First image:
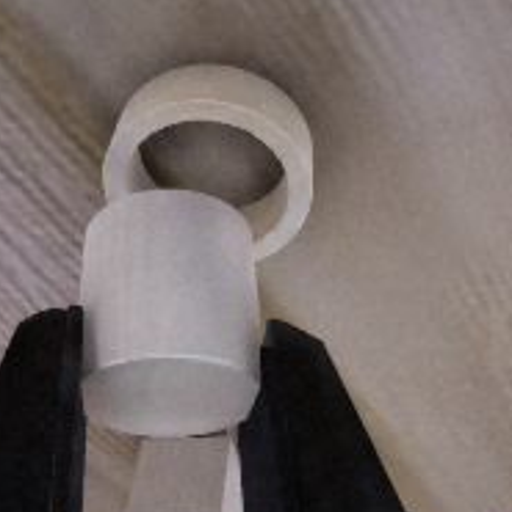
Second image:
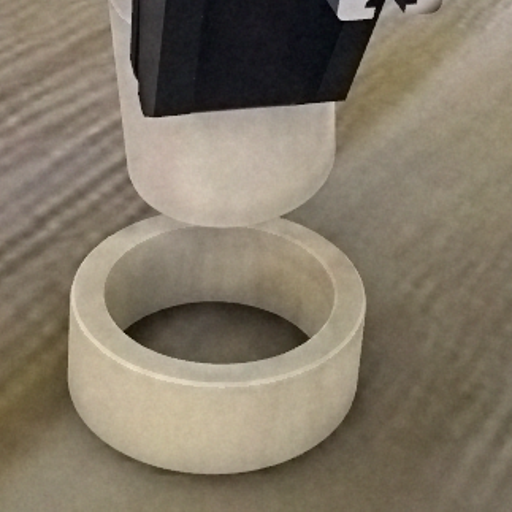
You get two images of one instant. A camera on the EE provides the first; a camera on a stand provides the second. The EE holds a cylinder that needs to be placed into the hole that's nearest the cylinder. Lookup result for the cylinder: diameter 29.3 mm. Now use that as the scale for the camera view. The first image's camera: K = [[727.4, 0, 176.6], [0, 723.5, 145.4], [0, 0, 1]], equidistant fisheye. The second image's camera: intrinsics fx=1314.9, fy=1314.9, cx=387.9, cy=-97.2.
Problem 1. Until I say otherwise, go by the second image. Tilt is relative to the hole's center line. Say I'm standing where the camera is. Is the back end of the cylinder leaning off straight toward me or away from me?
Toward

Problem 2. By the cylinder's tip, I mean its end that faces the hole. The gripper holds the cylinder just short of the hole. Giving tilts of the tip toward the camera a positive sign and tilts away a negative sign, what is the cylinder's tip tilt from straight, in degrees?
-12°

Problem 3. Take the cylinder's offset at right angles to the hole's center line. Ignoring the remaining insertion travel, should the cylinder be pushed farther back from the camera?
No.

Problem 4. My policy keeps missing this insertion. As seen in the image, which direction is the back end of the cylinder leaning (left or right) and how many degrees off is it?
Left, 6 degrees

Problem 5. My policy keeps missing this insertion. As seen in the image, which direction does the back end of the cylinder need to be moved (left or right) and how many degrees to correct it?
Right, 6 degrees

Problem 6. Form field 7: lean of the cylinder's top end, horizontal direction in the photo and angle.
Left, 6°
